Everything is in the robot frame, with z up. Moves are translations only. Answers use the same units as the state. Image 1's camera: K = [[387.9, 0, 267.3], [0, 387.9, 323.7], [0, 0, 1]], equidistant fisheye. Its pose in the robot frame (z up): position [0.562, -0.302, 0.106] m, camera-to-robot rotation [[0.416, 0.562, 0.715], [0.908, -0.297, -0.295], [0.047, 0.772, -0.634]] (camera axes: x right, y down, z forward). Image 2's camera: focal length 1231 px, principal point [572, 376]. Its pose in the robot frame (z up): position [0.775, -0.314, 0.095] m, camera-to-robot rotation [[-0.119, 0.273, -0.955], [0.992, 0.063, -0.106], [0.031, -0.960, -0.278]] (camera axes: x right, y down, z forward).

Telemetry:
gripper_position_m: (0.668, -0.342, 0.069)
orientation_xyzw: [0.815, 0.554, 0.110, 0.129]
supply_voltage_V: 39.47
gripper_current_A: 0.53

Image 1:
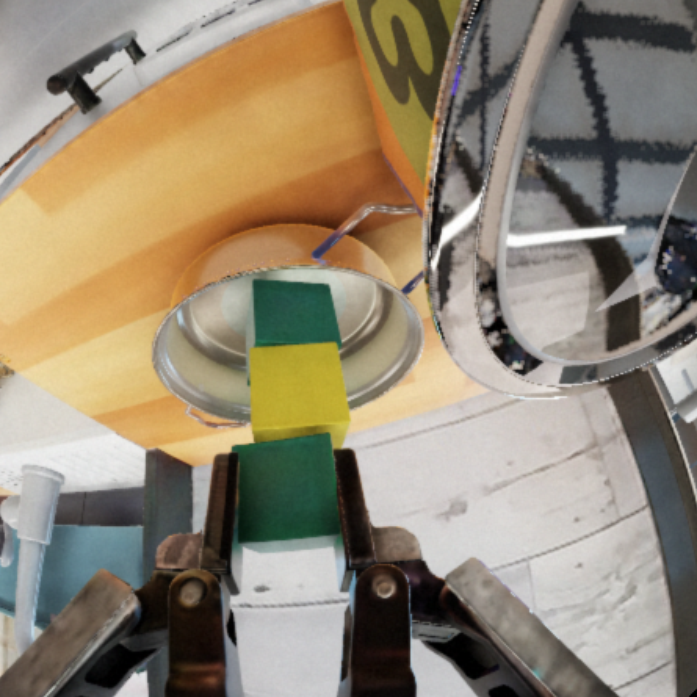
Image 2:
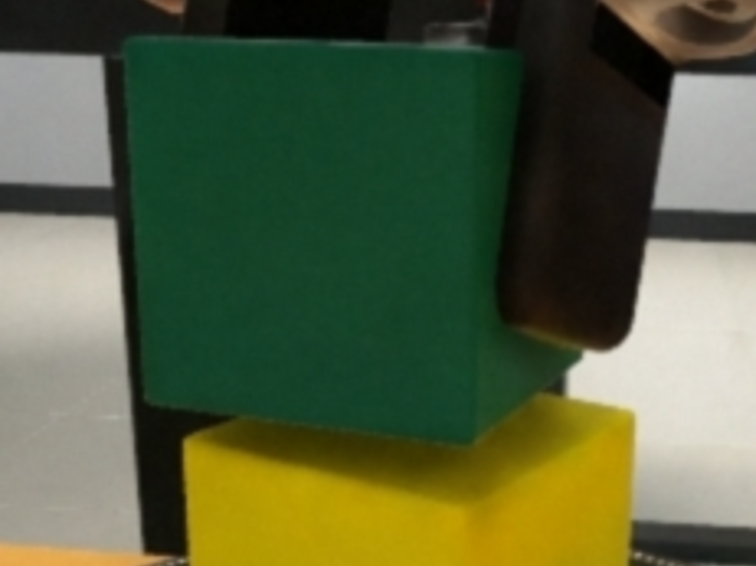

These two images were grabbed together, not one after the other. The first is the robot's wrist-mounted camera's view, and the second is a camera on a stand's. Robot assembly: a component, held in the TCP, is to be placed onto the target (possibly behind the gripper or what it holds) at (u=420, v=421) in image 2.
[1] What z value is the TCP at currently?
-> 0.069 m
